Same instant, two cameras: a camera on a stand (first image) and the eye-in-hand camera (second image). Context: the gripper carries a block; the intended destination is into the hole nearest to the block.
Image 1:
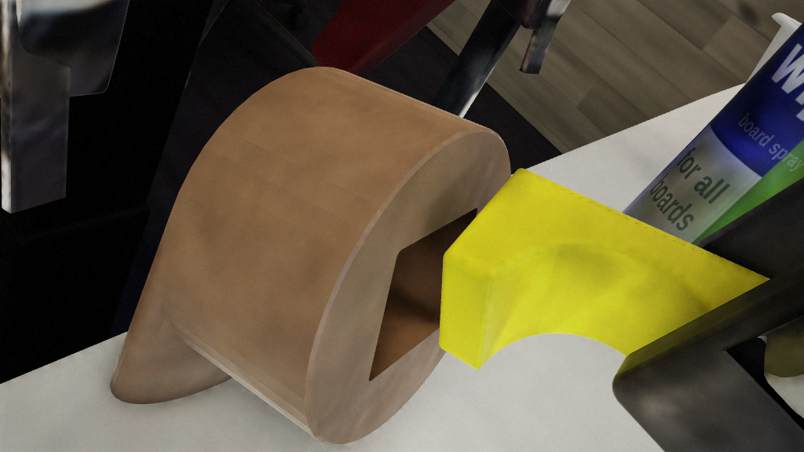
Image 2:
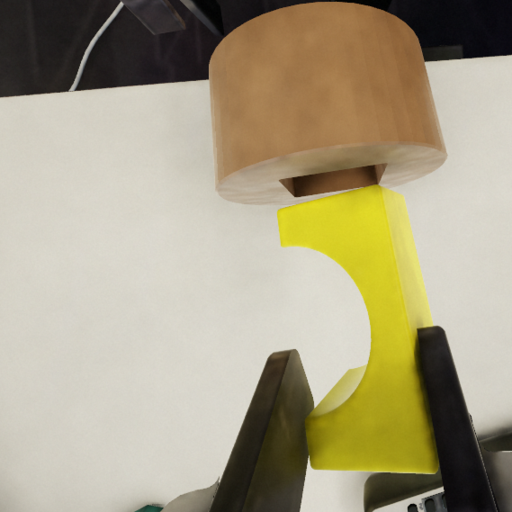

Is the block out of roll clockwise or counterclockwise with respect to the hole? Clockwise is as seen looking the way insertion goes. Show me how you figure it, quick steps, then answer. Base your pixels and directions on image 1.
Across its leading end, its midline runs from (437, 304) to (511, 215)
Matched to the hole, that would run from (441, 283) to (506, 235)
So it's rolled about 22° counterclockwise
Answer: counterclockwise

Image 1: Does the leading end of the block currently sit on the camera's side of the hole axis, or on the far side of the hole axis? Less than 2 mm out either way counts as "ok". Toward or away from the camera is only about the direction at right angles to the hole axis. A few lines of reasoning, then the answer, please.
Image 1: leading end at (476, 257), hole at (425, 292)
Image 2: leading end at (345, 200), hole at (335, 182)
Let g be the gap along the axis, d the offset away from image 1's camera, and s the offset downward in image 1
s ≈ -11.7 mm
In image 1 it looks 5.9 mm out along the axis: 0.94 g + 0.35 d + 0.02 s = 5.9
In image 2 it looks 2.1 mm across the axis (right is positive): 0.84 d - 0.54 s = 2.1
Solving: g = 8.4 mm, d = -5.0 mm
Answer: camera's side

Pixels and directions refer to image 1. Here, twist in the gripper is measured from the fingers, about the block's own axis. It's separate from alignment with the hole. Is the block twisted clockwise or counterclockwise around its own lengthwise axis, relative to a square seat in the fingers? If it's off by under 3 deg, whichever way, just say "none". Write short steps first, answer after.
Across its leading end, its midline runs from (437, 304) to (511, 215)
Square in the fingers, that would run from (438, 293) to (509, 225)
So it's rolled about 12° counterclockwise
Answer: counterclockwise

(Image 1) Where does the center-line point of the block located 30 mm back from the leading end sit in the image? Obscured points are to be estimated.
(614, 326)

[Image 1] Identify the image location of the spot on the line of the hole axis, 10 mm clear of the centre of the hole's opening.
(464, 313)

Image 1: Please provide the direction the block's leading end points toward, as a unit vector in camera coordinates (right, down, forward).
[-0.81, -0.41, 0.41]

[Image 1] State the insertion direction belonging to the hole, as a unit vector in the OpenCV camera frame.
[-0.81, -0.41, 0.43]

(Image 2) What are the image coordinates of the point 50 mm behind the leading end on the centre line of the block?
(378, 389)

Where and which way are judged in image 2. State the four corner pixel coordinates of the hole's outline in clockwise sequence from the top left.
(277, 179), (388, 162), (378, 184), (295, 197)

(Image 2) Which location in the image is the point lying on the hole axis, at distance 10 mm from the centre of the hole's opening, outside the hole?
(340, 211)

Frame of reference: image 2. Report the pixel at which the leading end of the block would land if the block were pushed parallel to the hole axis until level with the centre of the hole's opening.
(341, 173)

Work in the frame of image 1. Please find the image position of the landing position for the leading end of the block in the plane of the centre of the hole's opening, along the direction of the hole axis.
(443, 240)

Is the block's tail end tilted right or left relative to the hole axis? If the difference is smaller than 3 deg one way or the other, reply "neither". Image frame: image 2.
neither

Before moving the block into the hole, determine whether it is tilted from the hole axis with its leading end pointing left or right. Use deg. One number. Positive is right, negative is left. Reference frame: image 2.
-1
